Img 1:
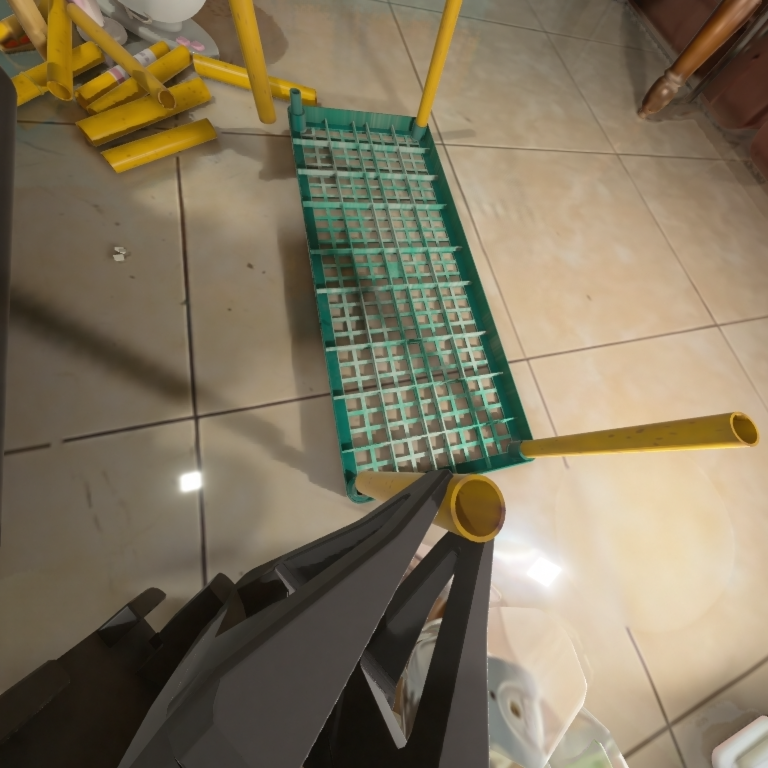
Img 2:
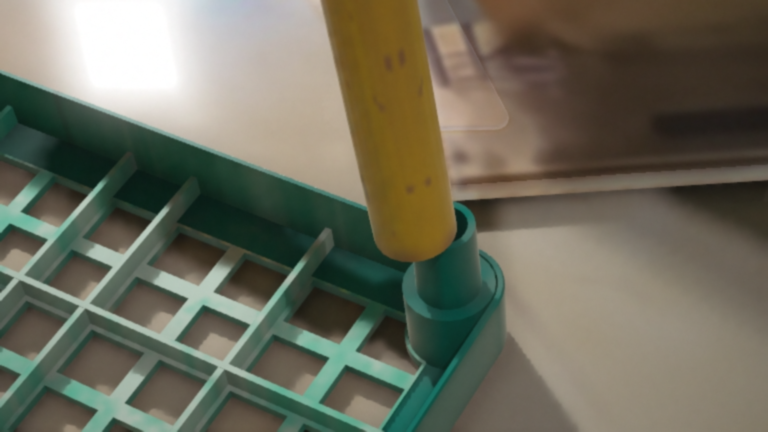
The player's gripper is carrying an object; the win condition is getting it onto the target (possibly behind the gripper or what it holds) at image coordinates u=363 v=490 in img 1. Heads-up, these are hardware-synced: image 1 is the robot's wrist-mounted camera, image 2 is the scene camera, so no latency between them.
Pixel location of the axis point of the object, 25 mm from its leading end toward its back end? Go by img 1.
(371,483)
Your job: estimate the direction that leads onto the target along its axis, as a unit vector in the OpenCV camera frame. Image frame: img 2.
[0.09, 0.66, 0.74]
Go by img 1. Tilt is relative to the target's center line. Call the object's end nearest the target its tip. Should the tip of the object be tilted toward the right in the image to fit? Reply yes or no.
yes
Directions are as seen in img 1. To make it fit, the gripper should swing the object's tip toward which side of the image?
Right
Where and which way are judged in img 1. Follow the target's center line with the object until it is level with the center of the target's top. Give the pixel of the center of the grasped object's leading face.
(365,482)
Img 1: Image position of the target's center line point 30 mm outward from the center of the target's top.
(367,493)
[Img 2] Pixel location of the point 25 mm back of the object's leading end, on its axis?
(399,154)
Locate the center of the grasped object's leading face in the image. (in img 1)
(365,482)
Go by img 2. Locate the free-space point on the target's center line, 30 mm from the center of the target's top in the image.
(433,136)
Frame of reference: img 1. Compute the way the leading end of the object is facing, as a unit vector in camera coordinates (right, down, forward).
[-0.26, 0.29, 0.92]
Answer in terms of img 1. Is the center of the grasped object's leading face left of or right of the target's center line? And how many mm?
1.9 mm right
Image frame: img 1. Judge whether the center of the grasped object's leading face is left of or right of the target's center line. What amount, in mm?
1.9 mm right
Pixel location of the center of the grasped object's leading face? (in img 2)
(415,231)
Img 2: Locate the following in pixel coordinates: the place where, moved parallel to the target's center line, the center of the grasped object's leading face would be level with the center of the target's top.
(416,239)
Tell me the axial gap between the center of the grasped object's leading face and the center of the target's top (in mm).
3.1
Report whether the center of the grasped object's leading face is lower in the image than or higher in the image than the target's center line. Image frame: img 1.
Higher
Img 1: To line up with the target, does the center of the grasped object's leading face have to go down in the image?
Yes
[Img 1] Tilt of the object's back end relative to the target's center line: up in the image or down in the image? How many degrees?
0 deg
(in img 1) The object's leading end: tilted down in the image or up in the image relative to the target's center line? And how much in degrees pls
0 deg
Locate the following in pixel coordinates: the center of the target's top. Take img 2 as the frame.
(442,225)
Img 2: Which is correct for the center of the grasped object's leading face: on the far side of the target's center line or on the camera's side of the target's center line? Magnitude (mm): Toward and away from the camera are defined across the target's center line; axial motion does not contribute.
3.7 mm to the camera's side
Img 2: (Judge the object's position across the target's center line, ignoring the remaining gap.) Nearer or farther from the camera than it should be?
nearer
